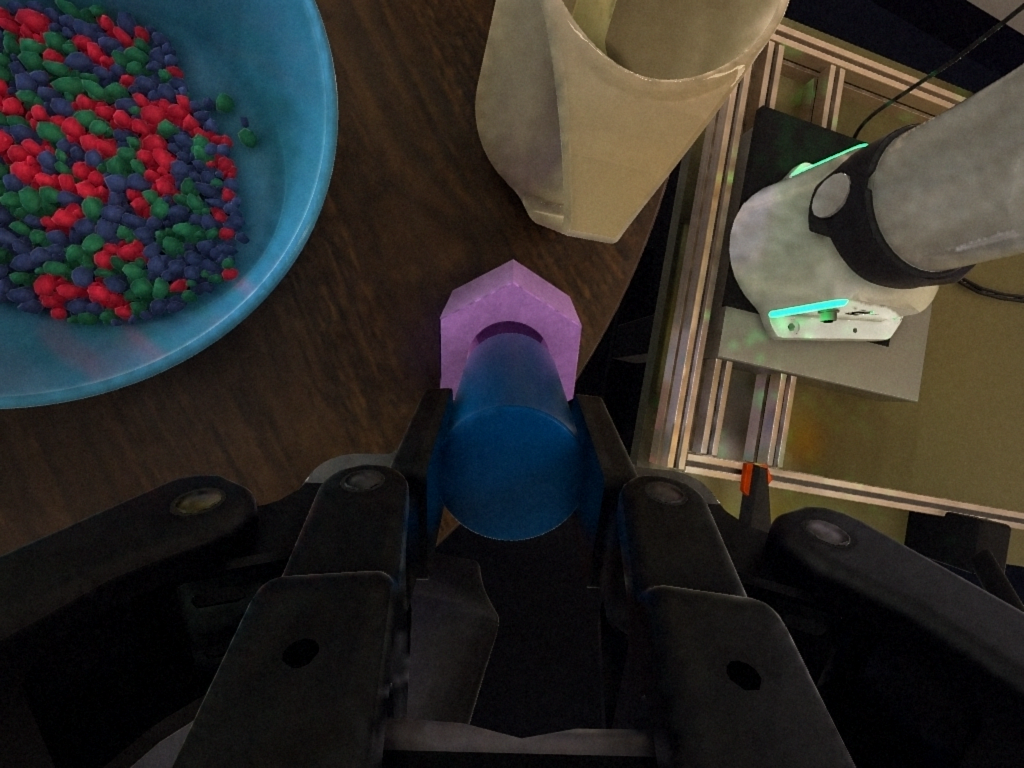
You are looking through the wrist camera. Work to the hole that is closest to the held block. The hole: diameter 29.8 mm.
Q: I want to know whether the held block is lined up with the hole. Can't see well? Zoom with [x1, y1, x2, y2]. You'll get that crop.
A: [310, 210, 670, 570]
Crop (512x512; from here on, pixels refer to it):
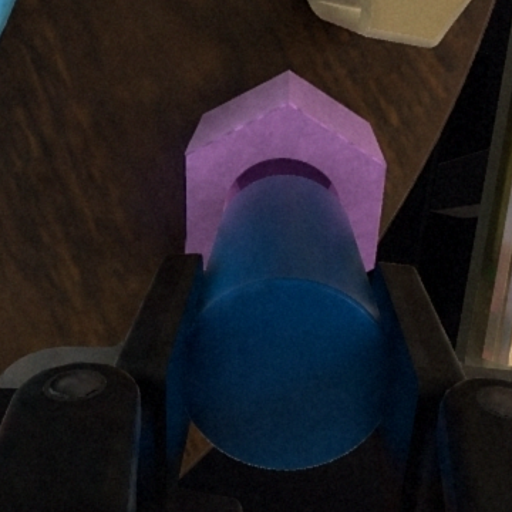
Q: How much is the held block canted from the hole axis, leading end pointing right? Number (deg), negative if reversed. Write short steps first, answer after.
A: Leading end at (284, 239)
50 mm back along its center line: (285, 347)
If it were straight, that would be at (282, 378)
The difference has a component of 2.6 px right
At about 6.71 px/mm, that's 2.6 / 6.71 = 0.4 mm
Its rear end leans asin(0.4 / 50) = 0° that way
Answer: 0
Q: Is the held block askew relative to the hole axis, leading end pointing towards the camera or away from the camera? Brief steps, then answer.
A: If it were straight, the held block would be seen about 25° from end-on
It's seen about 18° from end-on
Its rear end leans 25 - 18 = 7° towards the camera, so its leading end points away from the camera
Answer: Away
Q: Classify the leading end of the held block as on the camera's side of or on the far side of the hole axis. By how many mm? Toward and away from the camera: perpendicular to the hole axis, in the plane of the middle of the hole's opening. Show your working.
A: Leading end at (284, 239), hole at (282, 214)
Gap along the axis ≈ 23.4 mm
Pushed straight in, it lands at (285, 200)
Its miss has a component of 14.4 px towards the camera
Scale that way ≈ 3.7 px/mm
Offset = 14.4 / 3.7 = 3.9 mm
Answer: Camera's side, 3.9 mm
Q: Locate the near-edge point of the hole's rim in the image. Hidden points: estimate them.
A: (284, 157)
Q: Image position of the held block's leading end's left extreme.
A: (218, 238)
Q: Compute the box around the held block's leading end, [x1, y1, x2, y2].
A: [218, 174, 351, 300]
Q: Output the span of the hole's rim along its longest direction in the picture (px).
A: 118 px
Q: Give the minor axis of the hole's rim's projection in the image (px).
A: 109 px
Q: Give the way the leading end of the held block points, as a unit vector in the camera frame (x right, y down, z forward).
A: [-0.01, -0.33, 0.94]
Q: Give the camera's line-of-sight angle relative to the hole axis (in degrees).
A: 23°
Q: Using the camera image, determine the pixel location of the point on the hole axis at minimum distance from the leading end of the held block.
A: (281, 255)
